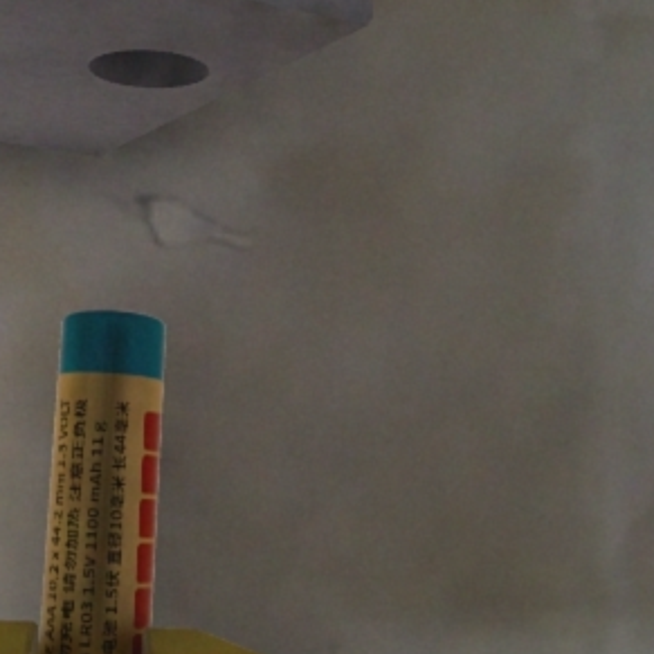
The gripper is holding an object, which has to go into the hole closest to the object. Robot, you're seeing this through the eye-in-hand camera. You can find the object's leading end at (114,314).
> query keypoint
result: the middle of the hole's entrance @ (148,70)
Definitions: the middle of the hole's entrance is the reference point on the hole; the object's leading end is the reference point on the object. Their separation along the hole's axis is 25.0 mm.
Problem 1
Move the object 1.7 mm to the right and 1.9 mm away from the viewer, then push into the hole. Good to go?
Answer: Not yet. Swing the object's tail end 6 degrees away from the viewer, pivoting on its leading end. Then make that move, and push it straight in.

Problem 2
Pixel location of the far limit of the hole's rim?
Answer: (146,87)

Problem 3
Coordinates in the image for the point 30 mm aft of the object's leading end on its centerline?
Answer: (95,638)

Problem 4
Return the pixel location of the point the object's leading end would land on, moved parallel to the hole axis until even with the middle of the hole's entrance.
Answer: (132,63)

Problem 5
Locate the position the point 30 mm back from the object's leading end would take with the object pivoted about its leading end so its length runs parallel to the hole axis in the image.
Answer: (92,631)
